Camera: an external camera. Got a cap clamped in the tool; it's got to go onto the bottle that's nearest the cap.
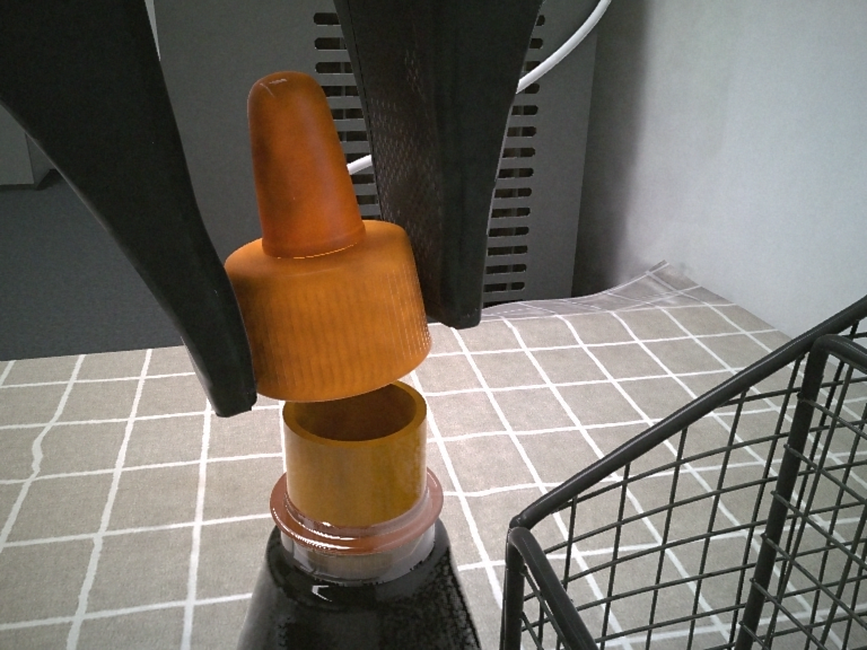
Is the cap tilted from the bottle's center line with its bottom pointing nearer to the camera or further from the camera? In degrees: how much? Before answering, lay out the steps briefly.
If it were straight, the cap would be seen about 63° from end-on
It's seen about 67° from end-on
Its rear end leans 67 - 63 = 4° further from the camera, so its bottom points nearer to the camera
Answer: 4° nearer
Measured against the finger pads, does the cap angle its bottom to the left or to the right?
left
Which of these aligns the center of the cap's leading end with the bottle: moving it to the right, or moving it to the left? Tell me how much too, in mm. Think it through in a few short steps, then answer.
Bottom at (338, 357), bottle at (355, 407)
Gap along the axis ≈ 10.3 mm
Pushed straight on, it lands at (340, 410)
Its miss has a component of 15.3 px to the left
Scale that way ≈ 5.8 px/mm
Offset = 15.3 / 5.8 = 2.6 mm
Answer: 2.6 mm right
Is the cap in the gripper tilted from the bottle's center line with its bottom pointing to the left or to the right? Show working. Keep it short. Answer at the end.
Bottom at (338, 357)
30 mm back along its center line: (303, 180)
If it were straight, that would be at (333, 180)
The difference has a component of 30.2 px to the left
At about 6.63 px/mm, that's 30.2 / 6.63 = 4.6 mm
Its rear end leans asin(4.6 / 30) = 9° that way, so its bottom points to the right
Answer: right
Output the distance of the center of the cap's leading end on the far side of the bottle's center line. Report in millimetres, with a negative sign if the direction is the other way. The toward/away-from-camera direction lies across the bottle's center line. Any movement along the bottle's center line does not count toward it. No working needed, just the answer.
-0.9
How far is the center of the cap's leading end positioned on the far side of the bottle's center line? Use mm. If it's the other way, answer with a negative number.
-0.9
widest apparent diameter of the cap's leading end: 192 px
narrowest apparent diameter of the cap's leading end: 76 px
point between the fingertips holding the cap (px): (340, 344)
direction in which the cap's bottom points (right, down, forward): [0.13, 0.92, 0.38]
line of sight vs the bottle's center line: 60°
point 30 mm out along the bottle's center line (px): (352, 243)
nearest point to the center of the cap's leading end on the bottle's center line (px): (354, 354)
